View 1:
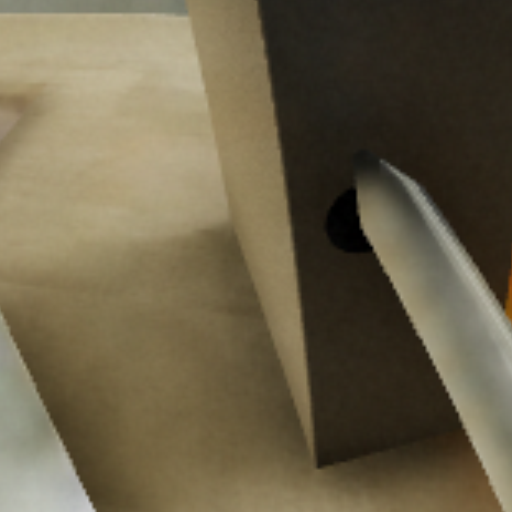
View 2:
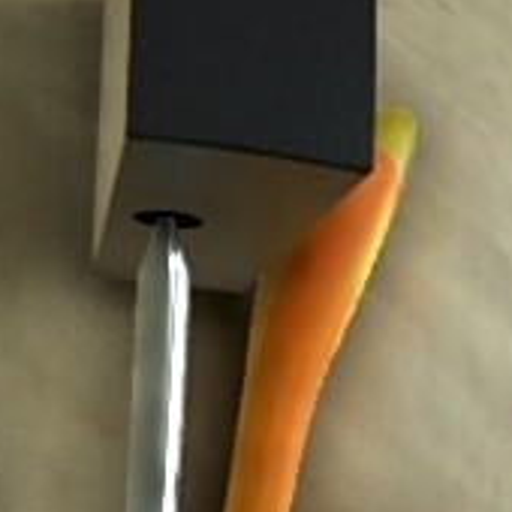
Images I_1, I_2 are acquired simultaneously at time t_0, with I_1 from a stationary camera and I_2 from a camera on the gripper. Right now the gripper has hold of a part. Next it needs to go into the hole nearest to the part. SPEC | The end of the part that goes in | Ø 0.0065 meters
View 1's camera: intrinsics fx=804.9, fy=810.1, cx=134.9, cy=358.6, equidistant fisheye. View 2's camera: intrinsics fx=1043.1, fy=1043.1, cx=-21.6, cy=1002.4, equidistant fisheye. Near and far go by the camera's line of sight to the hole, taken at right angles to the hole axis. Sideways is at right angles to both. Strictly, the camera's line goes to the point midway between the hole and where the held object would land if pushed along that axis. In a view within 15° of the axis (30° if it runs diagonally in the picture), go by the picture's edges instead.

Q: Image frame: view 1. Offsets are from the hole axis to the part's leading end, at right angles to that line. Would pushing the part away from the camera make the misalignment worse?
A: No
